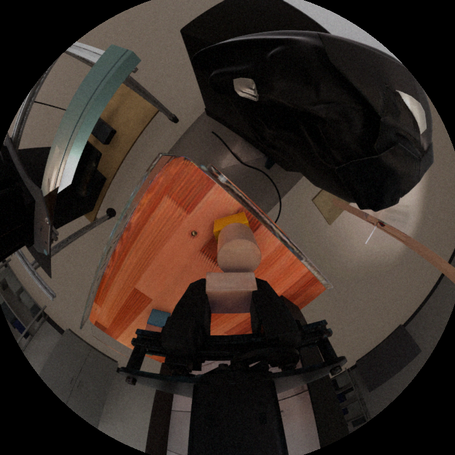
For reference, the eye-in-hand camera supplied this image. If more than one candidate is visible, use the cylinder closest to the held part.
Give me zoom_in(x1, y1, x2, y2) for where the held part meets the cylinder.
zoom_in(160, 210, 300, 350)
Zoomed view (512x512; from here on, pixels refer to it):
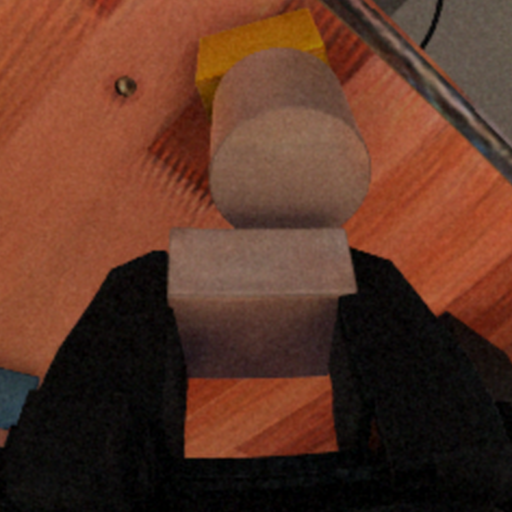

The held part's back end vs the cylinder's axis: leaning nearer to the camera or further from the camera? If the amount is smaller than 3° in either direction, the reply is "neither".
Further

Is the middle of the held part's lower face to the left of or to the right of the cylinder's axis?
Left

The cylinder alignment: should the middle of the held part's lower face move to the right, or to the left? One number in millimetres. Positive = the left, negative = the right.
-8.6

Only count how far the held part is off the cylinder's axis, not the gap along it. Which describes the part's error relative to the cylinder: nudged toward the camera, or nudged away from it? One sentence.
It's nudged away from the camera.

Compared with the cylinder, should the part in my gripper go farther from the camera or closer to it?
It should go closer to the camera.

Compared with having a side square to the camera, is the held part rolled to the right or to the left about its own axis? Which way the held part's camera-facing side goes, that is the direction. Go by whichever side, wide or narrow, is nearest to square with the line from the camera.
Right

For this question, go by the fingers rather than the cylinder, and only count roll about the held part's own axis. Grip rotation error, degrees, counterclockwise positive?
-5.6°

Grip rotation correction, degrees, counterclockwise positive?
+5.6°

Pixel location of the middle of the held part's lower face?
(252, 276)

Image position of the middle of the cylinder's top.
(291, 181)

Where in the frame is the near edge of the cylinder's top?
(285, 106)

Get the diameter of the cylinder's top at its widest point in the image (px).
164 px

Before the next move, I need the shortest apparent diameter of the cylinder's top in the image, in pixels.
137 px

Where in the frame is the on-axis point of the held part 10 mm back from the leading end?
(255, 321)

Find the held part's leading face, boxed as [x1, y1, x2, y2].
[169, 223, 345, 317]

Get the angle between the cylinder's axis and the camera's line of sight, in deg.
32.8°

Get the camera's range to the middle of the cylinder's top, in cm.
10.7 cm

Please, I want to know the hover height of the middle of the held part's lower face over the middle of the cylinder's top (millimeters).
4.3 mm

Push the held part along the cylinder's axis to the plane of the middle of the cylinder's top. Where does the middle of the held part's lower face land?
(251, 261)

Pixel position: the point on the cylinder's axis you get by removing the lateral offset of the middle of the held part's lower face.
(293, 194)
